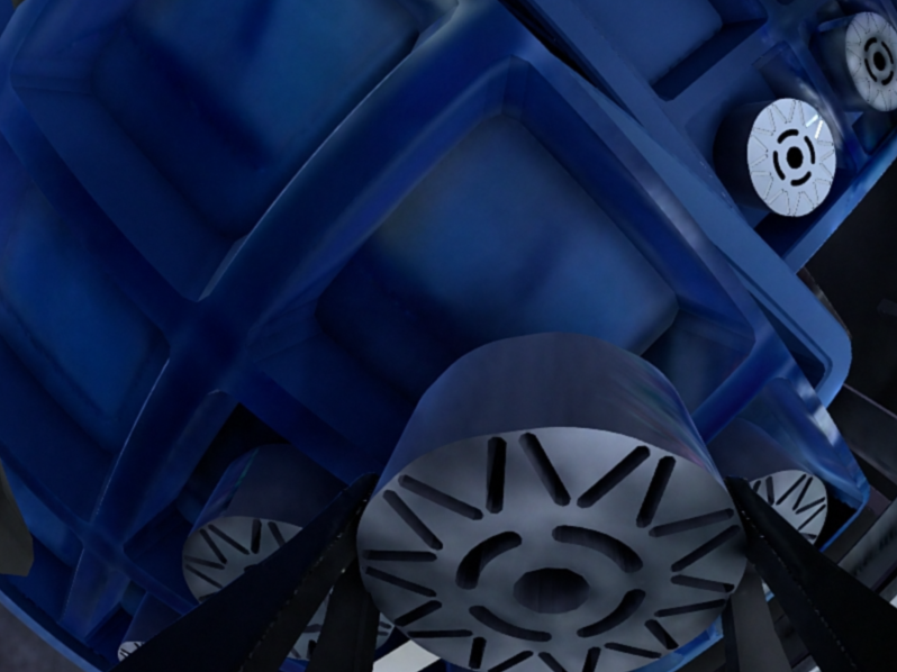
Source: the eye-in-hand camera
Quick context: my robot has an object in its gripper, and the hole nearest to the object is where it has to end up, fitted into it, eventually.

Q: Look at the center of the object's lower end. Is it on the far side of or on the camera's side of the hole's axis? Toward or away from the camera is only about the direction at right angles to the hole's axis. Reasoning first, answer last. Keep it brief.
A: Leading end at (551, 469), hole at (519, 347)
Gap along the axis ≈ 12.3 mm
Pushed straight in, it lands at (542, 444)
Its miss has a component of 98.5 px away from the camera
Scale that way ≈ 3.33 px/mm
Offset = 98.5 / 3.33 = 29.6 mm
So: far side

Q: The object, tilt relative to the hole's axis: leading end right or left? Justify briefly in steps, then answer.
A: Leading end at (551, 469)
30 mm back along its center line: (551, 553)
If it were straight, that would be at (582, 549)
The difference has a component of 29.3 px left
At about 4.89 px/mm, that's 29.3 / 4.89 = 6.0 mm
Its rear end leans asin(6.0 / 30) = 12° that way, so its leading end points right
So: right

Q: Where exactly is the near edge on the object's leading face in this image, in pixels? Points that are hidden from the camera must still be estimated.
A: (502, 338)

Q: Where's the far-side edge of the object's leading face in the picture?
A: (588, 562)

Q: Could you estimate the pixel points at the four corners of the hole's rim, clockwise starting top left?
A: (511, 42), (763, 341), (529, 558), (235, 347)

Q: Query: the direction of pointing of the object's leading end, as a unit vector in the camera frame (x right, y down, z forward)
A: [0.00, -0.30, 0.95]
